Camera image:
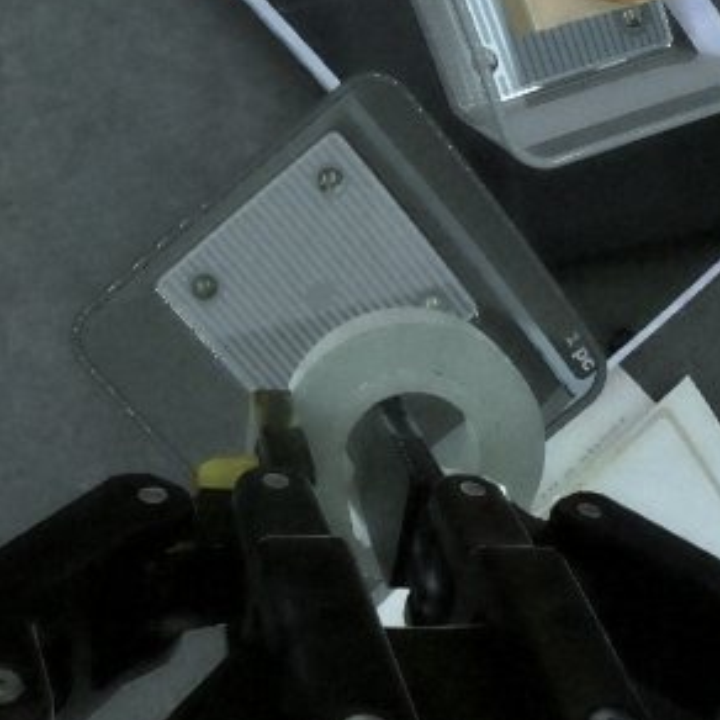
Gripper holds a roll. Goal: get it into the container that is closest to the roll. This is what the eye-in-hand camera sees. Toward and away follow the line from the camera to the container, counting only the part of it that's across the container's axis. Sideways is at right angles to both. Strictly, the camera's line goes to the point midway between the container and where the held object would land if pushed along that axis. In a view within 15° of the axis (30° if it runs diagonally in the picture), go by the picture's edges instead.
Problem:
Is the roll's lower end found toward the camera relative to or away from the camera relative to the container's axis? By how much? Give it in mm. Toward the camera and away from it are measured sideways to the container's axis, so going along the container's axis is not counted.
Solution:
13.6 mm away
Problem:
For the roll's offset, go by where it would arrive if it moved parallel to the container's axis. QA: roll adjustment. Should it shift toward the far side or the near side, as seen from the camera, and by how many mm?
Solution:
Near side, 13.6 mm
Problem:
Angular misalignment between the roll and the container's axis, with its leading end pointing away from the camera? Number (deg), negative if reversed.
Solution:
+5
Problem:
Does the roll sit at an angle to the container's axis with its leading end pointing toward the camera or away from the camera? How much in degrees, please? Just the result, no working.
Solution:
5° away
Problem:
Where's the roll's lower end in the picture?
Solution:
(404, 430)
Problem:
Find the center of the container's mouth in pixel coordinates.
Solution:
(351, 357)
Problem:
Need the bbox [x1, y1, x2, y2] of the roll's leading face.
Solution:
[280, 307, 525, 543]
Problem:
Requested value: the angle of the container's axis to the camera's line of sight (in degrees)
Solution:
17
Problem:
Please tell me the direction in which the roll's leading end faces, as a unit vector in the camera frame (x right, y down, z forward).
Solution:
[0.15, -0.27, 0.95]
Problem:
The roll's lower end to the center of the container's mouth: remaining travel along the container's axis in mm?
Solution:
21.3 mm
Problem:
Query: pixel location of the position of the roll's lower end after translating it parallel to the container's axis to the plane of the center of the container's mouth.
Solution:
(388, 399)
